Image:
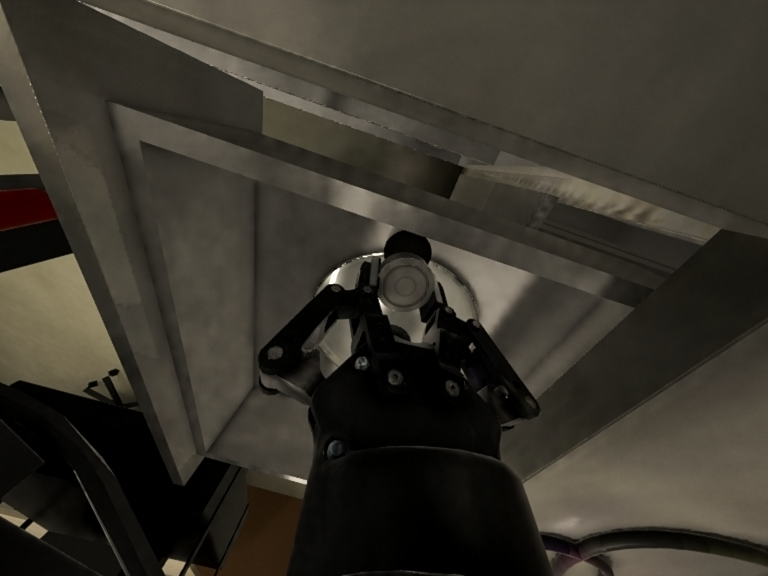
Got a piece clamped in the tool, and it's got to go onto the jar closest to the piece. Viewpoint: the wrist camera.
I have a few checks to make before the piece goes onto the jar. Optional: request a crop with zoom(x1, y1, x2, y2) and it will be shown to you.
zoom(360, 230, 470, 340)
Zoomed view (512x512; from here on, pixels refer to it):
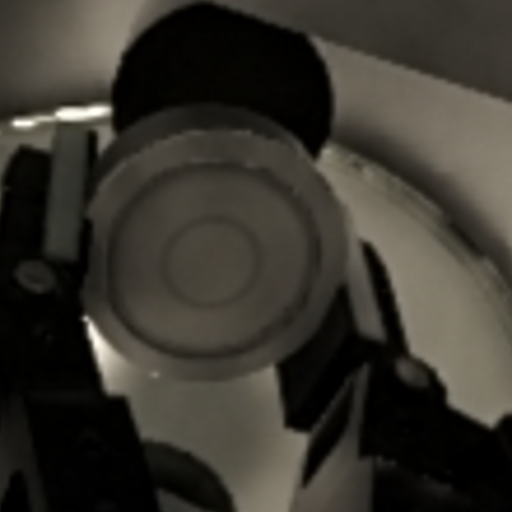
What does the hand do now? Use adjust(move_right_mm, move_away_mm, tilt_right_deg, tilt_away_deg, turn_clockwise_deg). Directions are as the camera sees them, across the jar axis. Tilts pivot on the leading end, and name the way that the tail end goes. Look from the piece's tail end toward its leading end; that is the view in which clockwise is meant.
adjust(2.1, -7.7, -9, 4, 0)
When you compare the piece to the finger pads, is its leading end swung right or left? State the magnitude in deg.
1° right
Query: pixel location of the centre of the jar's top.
[220, 111]
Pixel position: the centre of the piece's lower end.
[199, 229]
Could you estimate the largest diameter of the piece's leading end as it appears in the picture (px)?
259
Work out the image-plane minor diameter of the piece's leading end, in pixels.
234
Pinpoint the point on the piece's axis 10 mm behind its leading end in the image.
[208, 255]
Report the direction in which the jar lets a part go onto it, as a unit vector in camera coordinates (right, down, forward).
[0.11, -0.48, 0.87]
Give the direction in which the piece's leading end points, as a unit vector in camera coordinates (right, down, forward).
[-0.06, -0.43, 0.90]
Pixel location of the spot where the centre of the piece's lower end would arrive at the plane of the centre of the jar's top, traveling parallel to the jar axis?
[206, 150]
